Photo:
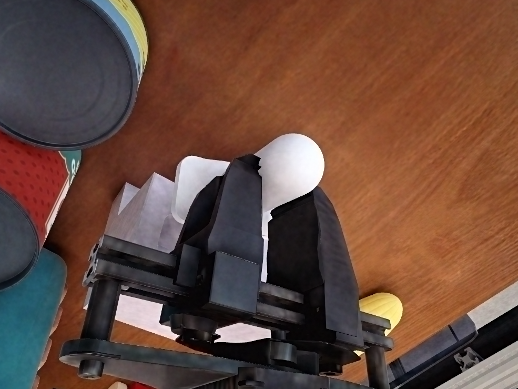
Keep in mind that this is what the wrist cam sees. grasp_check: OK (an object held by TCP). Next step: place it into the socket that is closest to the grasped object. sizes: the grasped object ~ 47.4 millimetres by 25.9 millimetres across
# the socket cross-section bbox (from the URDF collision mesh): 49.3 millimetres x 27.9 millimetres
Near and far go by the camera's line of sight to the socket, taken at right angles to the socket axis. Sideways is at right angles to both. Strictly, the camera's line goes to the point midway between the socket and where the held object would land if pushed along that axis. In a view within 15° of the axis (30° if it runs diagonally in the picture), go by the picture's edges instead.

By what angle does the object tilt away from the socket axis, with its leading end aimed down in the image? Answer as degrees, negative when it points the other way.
-7
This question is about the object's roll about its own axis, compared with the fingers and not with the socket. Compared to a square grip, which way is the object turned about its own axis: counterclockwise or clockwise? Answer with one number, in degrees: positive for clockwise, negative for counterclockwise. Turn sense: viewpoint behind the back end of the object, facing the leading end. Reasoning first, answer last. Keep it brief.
Across its leading end, its midline runs from (227, 232) to (233, 170)
Square in the fingers, that would run from (222, 231) to (237, 172)
So it's rolled about 8° counterclockwise
Answer: -8
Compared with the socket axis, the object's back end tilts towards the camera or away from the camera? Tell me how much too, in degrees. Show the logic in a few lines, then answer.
If it were straight, the object would be seen about 48° from end-on
It's seen about 28° from end-on
Its back end leans 48 - 28 = 20° towards the camera, so its leading end points away from the camera
Answer: Towards, 20°
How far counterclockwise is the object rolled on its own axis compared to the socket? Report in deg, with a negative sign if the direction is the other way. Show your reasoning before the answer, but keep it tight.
Across its leading end, its midline runs from (227, 232) to (233, 170)
Matched to the socket, that would run from (220, 230) to (239, 173)
So it's rolled about 13° counterclockwise
Answer: 13
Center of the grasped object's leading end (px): (230, 201)
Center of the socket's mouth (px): (210, 258)
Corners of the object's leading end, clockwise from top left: (177, 156), (282, 183), (278, 242), (168, 221)
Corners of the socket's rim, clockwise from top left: (167, 209), (257, 253), (252, 306), (152, 264)
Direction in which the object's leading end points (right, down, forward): [-0.47, 0.23, 0.85]
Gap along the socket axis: 28.8 mm
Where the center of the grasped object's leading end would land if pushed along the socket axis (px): (193, 232)
